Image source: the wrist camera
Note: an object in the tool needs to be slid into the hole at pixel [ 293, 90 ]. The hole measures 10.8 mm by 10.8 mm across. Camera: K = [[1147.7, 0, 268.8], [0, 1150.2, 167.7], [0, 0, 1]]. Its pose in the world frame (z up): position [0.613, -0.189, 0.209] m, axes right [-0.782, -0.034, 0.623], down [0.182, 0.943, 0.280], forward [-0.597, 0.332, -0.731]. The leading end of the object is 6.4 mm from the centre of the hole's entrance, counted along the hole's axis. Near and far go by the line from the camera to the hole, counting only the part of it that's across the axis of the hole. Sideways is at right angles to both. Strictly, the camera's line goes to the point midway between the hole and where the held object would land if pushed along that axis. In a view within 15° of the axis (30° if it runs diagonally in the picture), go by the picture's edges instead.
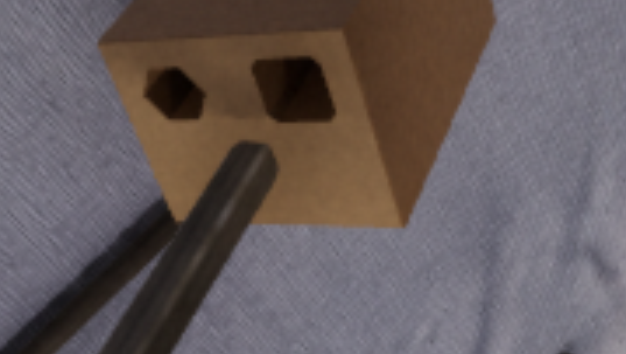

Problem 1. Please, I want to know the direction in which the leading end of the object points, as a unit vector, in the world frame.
[-0.81, -0.47, -0.36]
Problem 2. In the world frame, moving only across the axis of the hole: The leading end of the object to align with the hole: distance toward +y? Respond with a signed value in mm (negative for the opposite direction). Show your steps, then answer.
Move to the right ≈ -0.6 mm, along [-0.58, 0.47, 0.67]
Move away from the viewer ≈ -7.1 mm, along [-0.03, 0.80, -0.60]
y: -0.6 × 0.47 + -7.1 × 0.8 = -6.0 mm
Answer: -6.0
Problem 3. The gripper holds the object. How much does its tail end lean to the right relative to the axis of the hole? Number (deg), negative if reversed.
0
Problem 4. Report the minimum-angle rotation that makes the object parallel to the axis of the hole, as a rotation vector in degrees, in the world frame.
[4, -4, -5]
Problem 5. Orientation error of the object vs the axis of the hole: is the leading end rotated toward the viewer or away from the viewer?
toward
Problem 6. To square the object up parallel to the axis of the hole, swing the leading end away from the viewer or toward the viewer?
away
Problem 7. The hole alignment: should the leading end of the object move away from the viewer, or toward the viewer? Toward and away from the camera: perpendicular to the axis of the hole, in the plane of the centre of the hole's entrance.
toward
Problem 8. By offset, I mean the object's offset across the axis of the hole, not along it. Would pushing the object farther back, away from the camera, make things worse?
Yes
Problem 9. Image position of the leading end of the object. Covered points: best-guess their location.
[261, 151]
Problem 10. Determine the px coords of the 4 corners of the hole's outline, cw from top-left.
[247, 59], [318, 56], [339, 121], [270, 122]
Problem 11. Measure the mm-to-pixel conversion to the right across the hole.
7.2
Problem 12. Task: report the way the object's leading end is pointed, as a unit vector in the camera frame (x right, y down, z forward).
[0.42, -0.69, 0.59]
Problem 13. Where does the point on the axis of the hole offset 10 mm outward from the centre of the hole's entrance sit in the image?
[266, 134]
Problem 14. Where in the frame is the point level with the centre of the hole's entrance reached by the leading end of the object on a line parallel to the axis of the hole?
[277, 124]
